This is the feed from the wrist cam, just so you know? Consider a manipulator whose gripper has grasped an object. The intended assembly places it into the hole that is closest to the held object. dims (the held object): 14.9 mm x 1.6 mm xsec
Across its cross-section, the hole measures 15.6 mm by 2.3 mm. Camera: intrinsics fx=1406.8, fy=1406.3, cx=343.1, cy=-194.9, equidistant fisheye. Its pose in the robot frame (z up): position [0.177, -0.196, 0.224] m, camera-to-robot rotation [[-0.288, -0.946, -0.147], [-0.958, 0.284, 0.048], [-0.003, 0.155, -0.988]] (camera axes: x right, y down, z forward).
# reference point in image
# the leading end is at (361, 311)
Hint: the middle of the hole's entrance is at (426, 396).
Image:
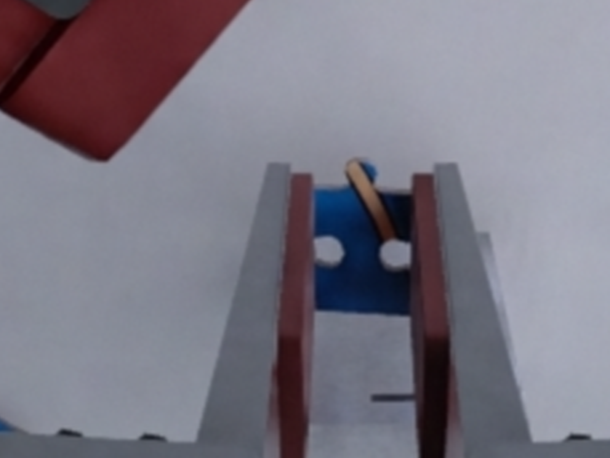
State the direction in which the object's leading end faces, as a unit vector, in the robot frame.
[-0.96, 0.28, -0.05]

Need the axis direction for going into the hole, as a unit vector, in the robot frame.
[-0.96, 0.27, 0.00]

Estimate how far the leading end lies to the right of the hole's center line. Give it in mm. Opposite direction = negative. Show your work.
Leading end at (361, 311), hole at (426, 396)
Gap along the axis ≈ 9.8 mm
Pushed straight in, it lands at (362, 368)
Its miss has a component of 63.6 px left
Scale that way ≈ 6.97 px/mm
Offset = 63.6 / 6.97 = 9.1 mm
Final answer: -9.1

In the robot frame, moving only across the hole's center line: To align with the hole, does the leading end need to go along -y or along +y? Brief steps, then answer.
Move right ≈ 9.1 mm, along [-0.27, -0.96, 0.03]
Move to the far side ≈ -8.0 mm, along [-0.01, -0.03, -1.00]
y: 9.1 × -0.96 + -8.0 × -0.03 = -8.5 mm
Final answer: -y

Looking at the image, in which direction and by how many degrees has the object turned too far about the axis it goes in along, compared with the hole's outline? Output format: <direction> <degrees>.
clockwise 8

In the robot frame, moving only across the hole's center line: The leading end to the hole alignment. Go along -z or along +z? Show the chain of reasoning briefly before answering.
Move right ≈ 9.1 mm, along [-0.27, -0.96, 0.03]
Move to the far side ≈ -8.0 mm, along [-0.01, -0.03, -1.00]
z: 9.1 × 0.03 + -8.0 × -1.0 = 8.3 mm
Final answer: +z

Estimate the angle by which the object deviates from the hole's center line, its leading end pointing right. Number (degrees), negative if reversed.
-1

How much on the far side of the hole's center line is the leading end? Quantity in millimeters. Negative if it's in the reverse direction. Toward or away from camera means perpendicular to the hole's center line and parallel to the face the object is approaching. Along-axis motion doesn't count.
8.0

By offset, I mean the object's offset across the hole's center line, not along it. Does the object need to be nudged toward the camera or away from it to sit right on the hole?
Toward it

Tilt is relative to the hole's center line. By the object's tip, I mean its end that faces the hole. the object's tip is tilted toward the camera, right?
no

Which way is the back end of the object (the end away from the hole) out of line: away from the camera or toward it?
Toward it
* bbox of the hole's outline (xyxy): [371, 390, 482, 402]
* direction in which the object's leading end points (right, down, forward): [0.01, 0.98, 0.20]
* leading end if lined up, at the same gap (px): (426, 339)
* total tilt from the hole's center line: 3 deg
